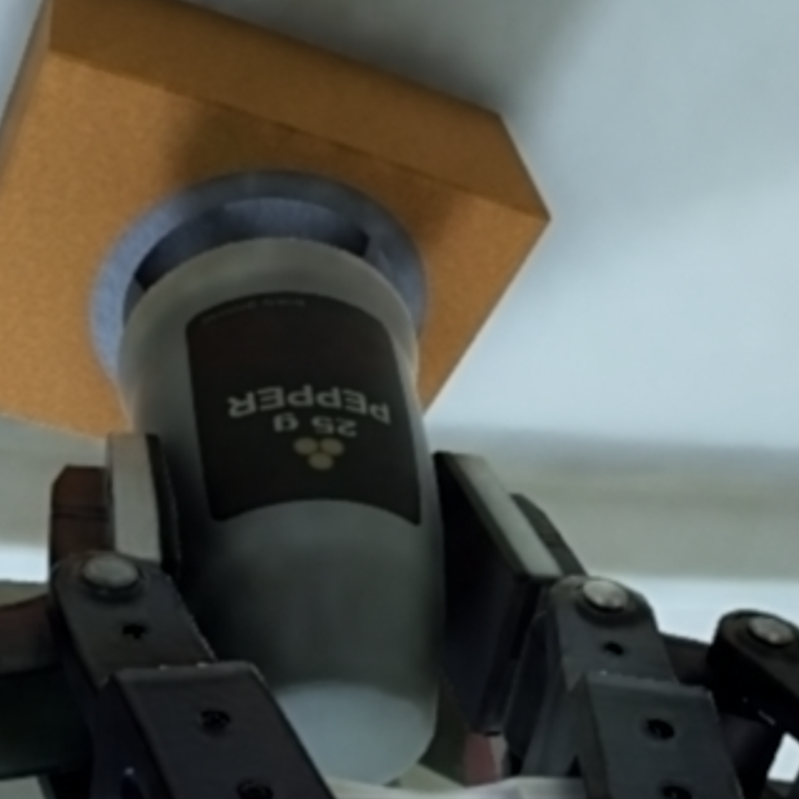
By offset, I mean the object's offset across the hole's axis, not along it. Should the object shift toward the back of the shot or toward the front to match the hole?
Toward the back
